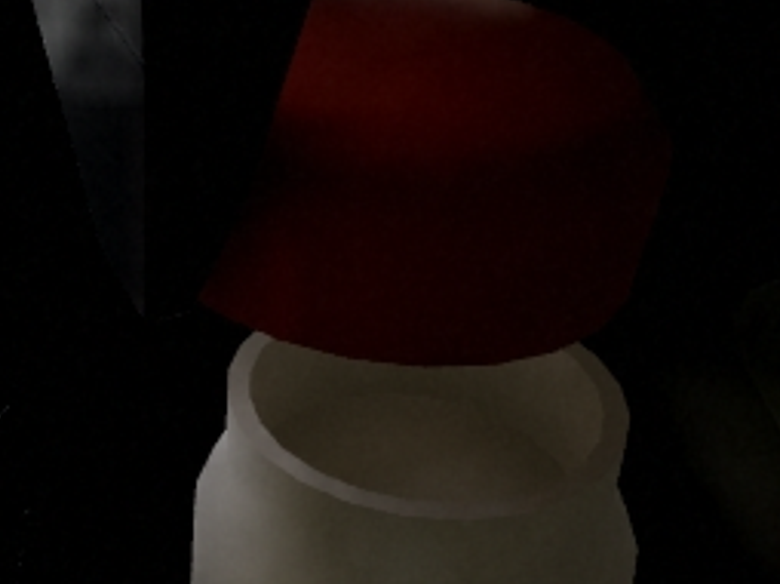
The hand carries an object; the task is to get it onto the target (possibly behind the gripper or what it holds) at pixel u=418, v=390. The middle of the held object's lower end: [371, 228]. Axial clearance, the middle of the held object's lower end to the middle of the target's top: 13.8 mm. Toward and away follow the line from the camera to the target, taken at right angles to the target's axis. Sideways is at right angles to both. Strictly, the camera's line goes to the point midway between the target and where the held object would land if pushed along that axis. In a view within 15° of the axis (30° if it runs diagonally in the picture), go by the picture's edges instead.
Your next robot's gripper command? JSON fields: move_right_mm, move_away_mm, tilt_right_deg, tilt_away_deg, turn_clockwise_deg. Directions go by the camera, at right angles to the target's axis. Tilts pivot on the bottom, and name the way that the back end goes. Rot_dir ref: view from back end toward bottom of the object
{"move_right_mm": 5.4, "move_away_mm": -5.1, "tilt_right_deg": -6, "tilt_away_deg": -2, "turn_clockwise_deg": 0}
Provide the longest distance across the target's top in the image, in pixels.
405
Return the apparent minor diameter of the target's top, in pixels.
226
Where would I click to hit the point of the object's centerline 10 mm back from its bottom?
[392, 128]
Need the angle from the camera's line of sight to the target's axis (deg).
53
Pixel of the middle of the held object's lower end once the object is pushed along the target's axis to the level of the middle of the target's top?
[360, 352]
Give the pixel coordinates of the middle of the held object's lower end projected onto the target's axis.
[433, 263]
